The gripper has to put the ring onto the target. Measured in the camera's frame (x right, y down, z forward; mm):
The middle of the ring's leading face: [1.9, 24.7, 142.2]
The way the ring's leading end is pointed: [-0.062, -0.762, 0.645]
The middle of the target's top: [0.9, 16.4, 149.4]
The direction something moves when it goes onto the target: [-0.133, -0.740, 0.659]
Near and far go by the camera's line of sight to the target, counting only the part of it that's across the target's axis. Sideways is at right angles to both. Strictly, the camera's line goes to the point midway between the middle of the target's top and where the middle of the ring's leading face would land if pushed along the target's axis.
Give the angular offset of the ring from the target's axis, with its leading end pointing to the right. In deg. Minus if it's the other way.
+4.2
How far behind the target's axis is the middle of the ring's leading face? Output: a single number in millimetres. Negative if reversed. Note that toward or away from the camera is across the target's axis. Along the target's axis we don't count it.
0
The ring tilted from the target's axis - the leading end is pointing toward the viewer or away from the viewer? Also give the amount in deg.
1.0° toward
